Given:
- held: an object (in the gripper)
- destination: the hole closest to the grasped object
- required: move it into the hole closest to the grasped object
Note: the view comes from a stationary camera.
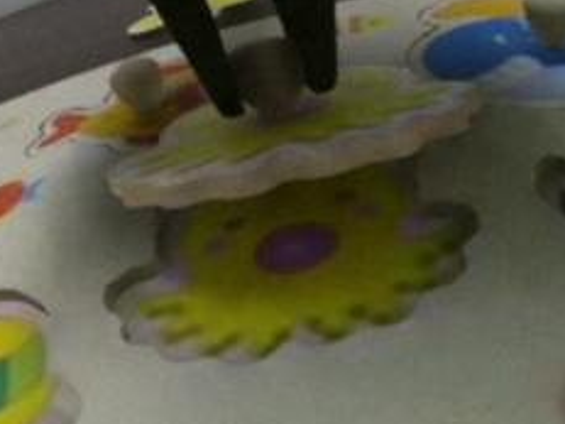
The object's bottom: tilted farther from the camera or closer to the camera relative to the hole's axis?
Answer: closer
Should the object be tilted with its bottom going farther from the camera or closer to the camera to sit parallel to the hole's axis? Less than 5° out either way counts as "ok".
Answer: farther
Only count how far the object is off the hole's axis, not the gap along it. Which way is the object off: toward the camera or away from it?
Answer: Away from the camera, 11 mm.
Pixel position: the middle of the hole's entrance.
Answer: (283, 230)
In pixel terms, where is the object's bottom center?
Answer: (290, 131)
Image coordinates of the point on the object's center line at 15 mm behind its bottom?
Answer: (264, 44)
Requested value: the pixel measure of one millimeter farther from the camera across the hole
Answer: 3.8
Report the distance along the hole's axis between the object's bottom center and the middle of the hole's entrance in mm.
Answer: 11 mm
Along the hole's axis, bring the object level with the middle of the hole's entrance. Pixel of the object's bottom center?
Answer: (305, 186)
